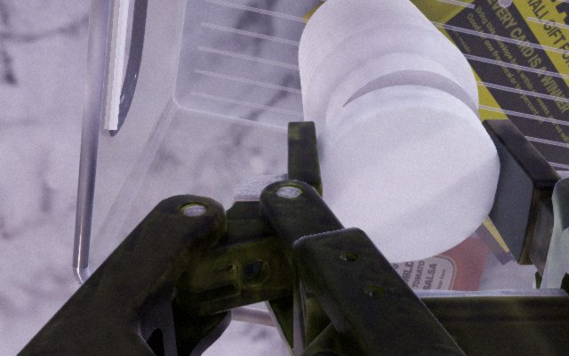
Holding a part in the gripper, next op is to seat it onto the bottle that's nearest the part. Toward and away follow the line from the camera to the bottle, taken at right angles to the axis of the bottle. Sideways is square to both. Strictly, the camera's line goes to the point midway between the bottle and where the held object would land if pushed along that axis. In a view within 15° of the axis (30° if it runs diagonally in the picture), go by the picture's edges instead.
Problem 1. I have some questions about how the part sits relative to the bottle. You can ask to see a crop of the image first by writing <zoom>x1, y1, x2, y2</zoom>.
<zoom>210, 6, 560, 356</zoom>
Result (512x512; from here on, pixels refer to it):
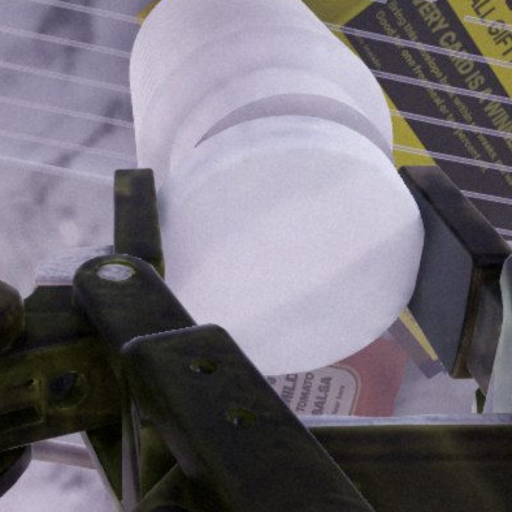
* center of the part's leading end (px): (275, 235)
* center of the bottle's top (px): (286, 200)
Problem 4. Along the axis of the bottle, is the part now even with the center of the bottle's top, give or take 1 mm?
no
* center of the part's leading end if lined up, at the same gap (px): (293, 215)
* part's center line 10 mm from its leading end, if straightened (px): (286, 260)
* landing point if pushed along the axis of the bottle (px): (269, 220)
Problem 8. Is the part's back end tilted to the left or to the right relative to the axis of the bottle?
left
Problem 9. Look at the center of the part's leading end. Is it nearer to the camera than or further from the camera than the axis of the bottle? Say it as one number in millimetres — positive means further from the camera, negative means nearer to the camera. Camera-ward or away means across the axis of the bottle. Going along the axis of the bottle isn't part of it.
2.3
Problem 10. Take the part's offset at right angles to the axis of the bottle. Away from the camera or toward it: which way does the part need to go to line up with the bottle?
toward
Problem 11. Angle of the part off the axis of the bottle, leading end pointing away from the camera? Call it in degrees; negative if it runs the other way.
-5
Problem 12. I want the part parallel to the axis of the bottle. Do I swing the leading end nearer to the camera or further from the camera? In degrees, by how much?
further, 5 degrees
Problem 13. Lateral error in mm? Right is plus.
-4.2 mm
